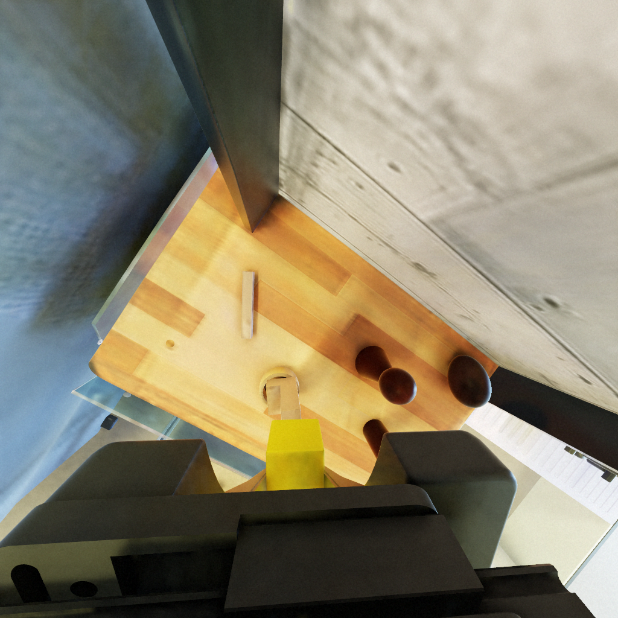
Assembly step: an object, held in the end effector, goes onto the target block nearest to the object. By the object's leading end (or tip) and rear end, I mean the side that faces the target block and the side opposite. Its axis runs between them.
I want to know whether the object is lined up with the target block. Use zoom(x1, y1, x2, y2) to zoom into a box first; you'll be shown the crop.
zoom(220, 370, 380, 530)
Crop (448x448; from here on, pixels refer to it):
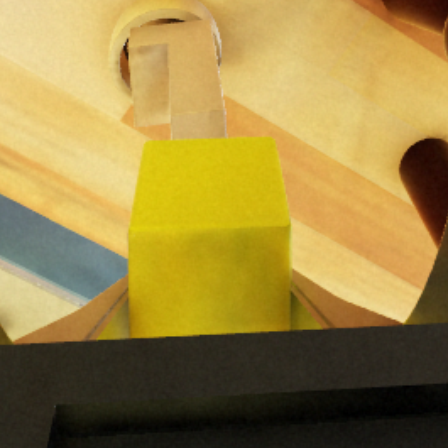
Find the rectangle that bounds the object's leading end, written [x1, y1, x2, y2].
[142, 133, 275, 393]
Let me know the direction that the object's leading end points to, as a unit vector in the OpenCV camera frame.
[-0.06, -0.08, 0.99]
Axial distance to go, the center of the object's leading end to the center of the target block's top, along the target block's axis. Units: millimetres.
35.6 mm
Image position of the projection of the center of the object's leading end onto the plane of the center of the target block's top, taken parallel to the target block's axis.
[200, 160]
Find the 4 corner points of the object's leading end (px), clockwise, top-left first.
[142, 138], [275, 133], [273, 385], [145, 393]
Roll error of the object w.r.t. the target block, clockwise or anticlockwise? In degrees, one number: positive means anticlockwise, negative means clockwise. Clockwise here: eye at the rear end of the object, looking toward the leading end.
-4.5
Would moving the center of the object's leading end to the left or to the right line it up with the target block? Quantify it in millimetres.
left, 0.2 mm
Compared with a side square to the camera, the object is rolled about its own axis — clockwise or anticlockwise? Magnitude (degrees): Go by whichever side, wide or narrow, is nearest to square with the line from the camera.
clockwise, 0.3°
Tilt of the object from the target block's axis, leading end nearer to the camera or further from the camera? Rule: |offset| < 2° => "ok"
further
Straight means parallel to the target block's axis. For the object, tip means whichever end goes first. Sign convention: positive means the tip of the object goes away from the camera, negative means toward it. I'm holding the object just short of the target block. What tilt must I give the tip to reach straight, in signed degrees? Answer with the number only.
-3.9
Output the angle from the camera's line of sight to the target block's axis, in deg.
35.7°
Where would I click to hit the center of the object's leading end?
[209, 264]
